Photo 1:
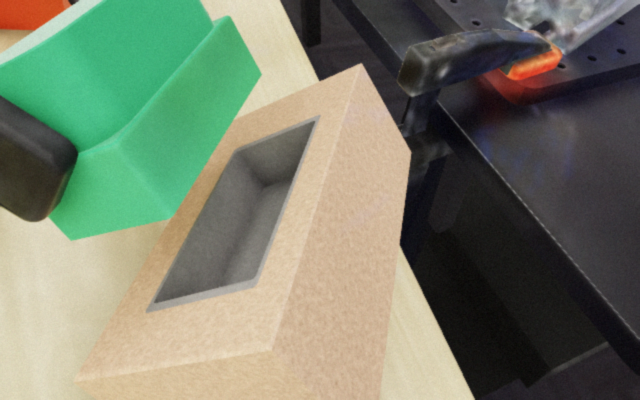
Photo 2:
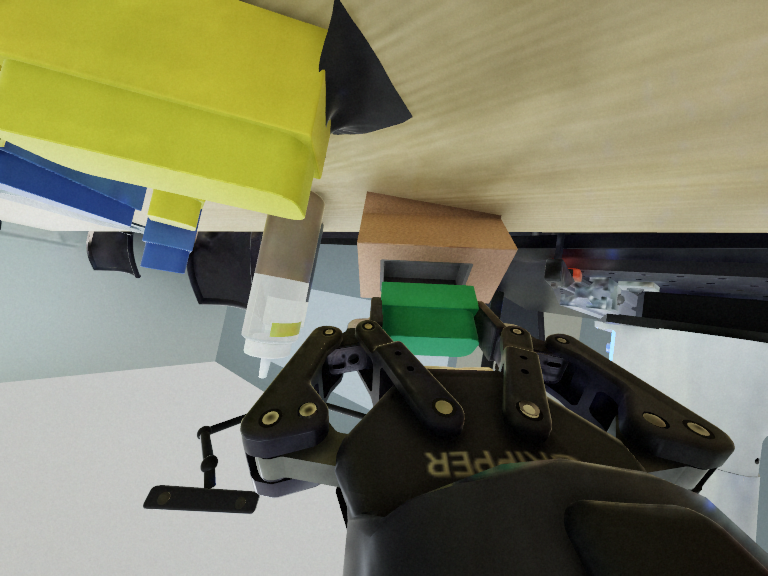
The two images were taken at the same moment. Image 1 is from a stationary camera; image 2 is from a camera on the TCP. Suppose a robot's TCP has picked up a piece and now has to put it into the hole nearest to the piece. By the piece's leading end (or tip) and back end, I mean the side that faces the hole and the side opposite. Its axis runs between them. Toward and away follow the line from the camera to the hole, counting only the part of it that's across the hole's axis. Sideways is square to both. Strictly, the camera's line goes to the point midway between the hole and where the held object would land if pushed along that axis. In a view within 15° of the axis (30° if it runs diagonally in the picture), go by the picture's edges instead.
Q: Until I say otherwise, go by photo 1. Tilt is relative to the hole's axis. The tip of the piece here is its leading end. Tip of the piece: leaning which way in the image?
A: Left

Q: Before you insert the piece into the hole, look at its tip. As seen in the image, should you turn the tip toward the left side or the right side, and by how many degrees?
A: The right side, 5 degrees

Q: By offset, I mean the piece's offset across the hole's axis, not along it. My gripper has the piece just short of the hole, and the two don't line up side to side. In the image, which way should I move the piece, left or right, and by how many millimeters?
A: Right, 4.1 mm

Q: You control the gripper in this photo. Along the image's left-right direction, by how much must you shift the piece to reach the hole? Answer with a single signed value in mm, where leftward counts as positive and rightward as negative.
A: -4.1 mm

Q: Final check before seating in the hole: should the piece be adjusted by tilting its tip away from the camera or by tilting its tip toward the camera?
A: It should be adjusted by tilting its tip 3° toward the camera.

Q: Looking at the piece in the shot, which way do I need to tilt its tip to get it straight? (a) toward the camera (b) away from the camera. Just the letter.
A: a

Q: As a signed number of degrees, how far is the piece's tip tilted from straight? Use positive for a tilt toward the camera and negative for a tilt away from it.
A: -3°
